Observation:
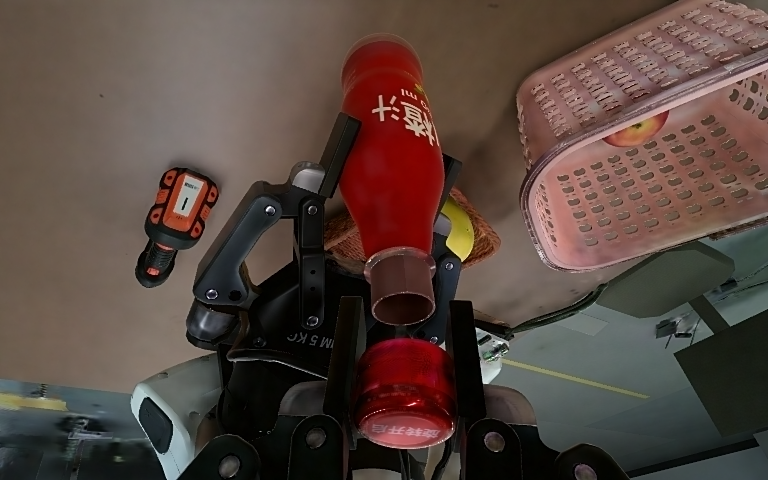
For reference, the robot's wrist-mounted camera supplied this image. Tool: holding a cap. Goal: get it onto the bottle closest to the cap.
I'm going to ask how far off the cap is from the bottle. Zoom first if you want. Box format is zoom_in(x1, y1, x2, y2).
zoom_in(240, 150, 550, 460)
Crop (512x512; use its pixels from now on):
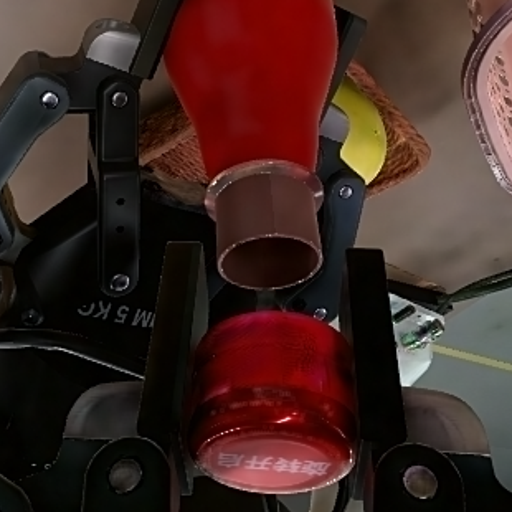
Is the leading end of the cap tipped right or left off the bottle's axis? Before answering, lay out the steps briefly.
Leading end at (273, 355)
10 mm back along its center line: (273, 408)
If it were straight, that would be at (278, 412)
The difference has a component of 4.8 px left
At about 5.91 px/mm, that's 4.8 / 5.91 = 0.8 mm
Its tail end leans asin(0.8 / 10) = 5° that way, so its leading end points right
=> Right
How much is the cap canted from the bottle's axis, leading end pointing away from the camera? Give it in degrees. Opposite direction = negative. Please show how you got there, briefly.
If it were straight, the cap would be seen about 67° from end-on
It's seen about 59° from end-on
Its tail end leans 67 - 59 = 8° closer to the camera, so its leading end points farther from the camera
=> +8
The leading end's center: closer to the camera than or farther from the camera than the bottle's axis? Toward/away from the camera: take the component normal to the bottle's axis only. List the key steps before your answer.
Leading end at (273, 355), bottle at (270, 264)
Gap along the axis ≈ 27.8 mm
Pushed straight on, it lands at (261, 227)
Its miss has a component of 37.7 px closer to the camera
Scale that way ≈ 2.52 px/mm
Offset = 37.7 / 2.52 = 15.0 mm
=> Closer
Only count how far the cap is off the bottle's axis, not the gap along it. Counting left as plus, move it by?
-1.1 mm
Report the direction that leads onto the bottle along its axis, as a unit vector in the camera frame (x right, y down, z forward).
[-0.05, -0.76, 0.65]
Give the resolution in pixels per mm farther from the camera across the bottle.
2.3
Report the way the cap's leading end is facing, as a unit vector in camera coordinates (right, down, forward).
[0.04, -0.66, 0.75]
